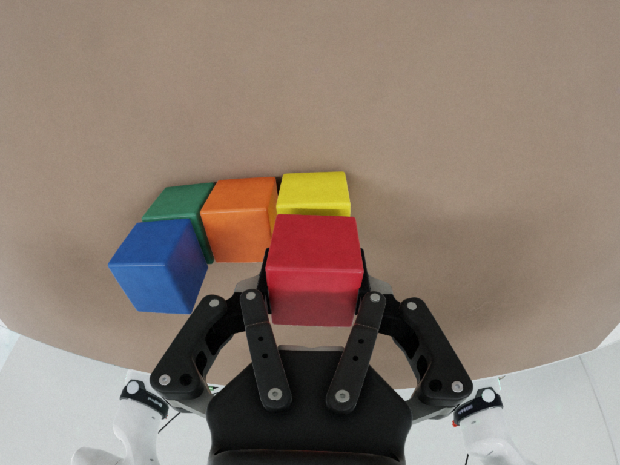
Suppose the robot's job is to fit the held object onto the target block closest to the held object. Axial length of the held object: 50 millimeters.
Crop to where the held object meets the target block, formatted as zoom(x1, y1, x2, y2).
zoom(240, 170, 400, 330)
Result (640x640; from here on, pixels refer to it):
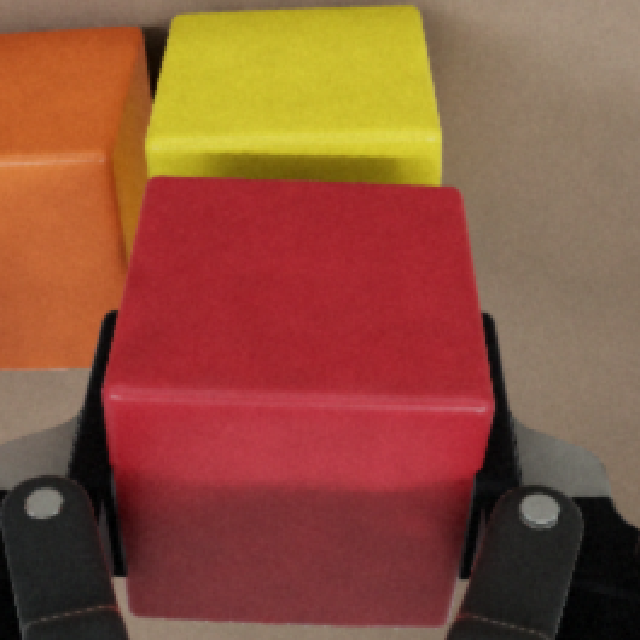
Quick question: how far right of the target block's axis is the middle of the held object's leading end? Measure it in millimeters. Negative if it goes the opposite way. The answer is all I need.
0.3
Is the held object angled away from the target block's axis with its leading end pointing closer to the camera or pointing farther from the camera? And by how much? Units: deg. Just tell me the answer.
0 degrees
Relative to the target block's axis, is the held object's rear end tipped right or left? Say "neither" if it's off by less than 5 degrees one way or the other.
neither
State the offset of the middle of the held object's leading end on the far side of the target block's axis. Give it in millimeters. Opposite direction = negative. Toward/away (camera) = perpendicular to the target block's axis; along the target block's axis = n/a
-0.3
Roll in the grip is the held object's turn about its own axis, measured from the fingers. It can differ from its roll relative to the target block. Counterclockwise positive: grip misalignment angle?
-2°
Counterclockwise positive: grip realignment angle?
+2°
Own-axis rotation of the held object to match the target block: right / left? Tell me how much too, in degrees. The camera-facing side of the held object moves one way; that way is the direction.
Left, 4 degrees
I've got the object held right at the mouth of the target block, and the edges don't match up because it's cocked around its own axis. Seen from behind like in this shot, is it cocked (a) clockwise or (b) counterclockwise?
a
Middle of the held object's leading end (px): (299, 298)
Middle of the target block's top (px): (298, 257)
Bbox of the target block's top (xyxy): [142, 133, 442, 364]
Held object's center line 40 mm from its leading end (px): (294, 476)
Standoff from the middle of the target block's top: 11.6 mm
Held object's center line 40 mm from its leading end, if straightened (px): (296, 476)
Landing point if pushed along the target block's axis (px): (300, 256)
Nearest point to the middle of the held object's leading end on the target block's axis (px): (297, 299)
